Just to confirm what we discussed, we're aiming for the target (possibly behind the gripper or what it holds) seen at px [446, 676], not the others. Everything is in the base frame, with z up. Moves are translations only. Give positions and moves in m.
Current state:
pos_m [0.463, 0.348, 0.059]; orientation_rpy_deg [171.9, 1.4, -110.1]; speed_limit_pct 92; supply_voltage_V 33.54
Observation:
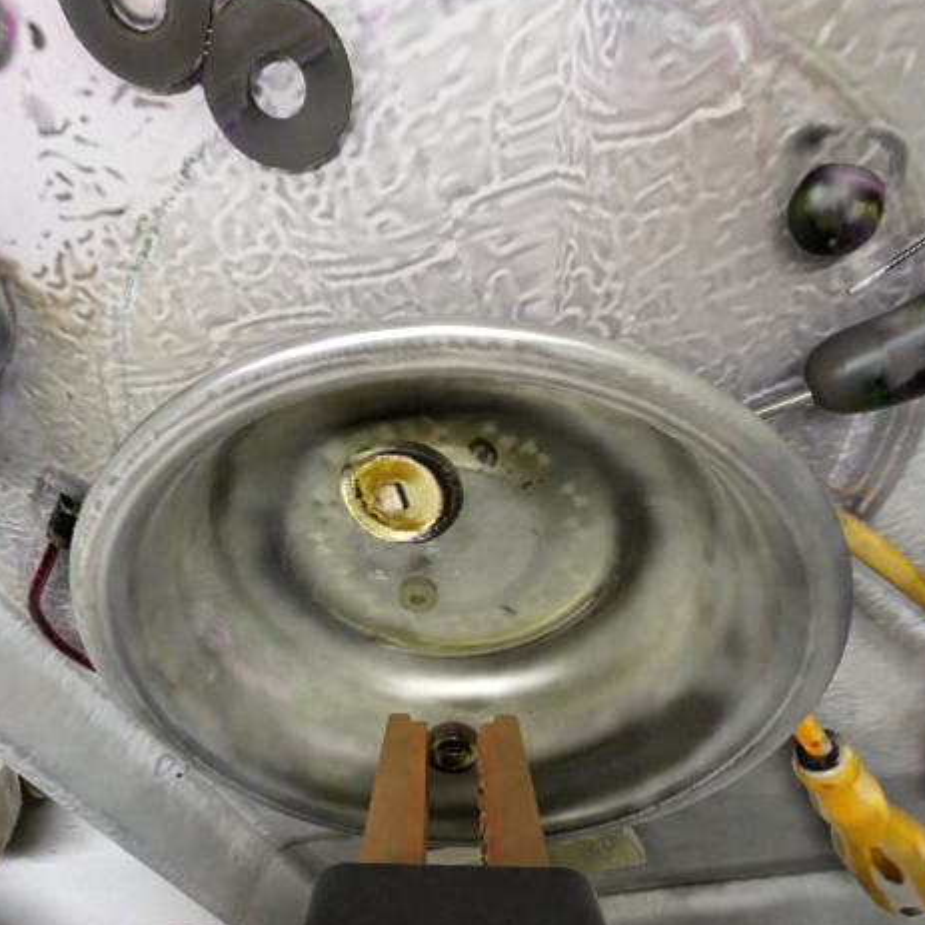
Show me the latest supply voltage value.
33.54 V
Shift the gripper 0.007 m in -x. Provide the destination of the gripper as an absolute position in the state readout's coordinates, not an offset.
[0.456, 0.348, 0.059]
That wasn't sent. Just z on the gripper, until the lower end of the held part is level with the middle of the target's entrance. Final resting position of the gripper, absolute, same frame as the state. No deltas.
[0.463, 0.348, 0.050]
